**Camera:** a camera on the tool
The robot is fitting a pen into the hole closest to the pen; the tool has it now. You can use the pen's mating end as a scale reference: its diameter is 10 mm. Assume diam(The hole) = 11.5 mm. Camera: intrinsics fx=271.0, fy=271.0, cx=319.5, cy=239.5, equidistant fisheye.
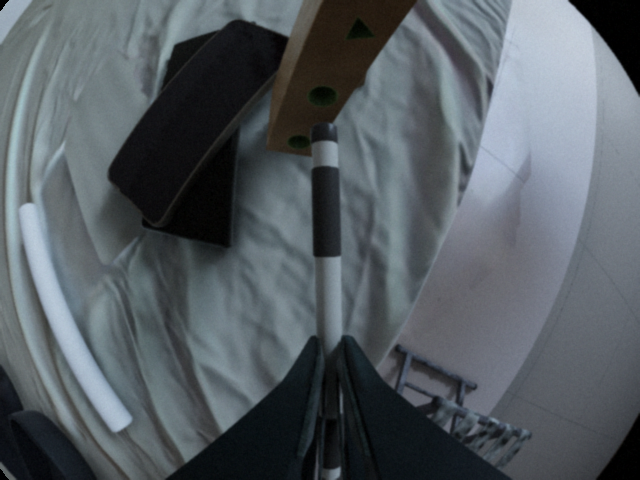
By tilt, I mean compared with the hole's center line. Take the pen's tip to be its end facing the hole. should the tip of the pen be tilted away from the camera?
yes

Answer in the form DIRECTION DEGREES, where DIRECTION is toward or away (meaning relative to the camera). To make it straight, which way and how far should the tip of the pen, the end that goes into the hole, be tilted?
away 16

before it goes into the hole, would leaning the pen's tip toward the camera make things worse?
yes
